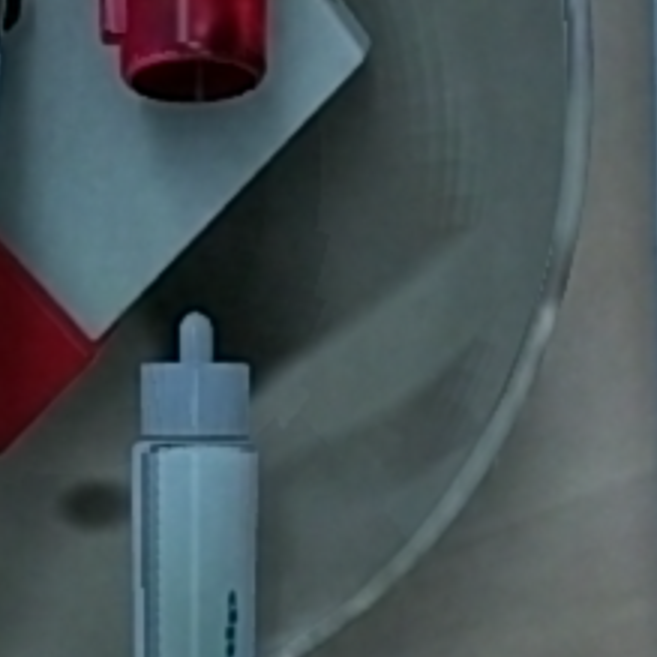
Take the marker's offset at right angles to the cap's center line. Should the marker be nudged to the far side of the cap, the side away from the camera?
Yes

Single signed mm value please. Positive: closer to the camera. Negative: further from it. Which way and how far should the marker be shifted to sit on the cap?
-2.2

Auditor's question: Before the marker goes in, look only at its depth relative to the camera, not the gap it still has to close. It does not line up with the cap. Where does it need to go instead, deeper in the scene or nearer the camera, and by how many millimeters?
Deeper in the scene, 2.2 mm

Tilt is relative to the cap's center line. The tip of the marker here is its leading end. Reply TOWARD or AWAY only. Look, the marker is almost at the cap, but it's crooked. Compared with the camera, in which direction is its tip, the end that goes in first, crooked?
TOWARD
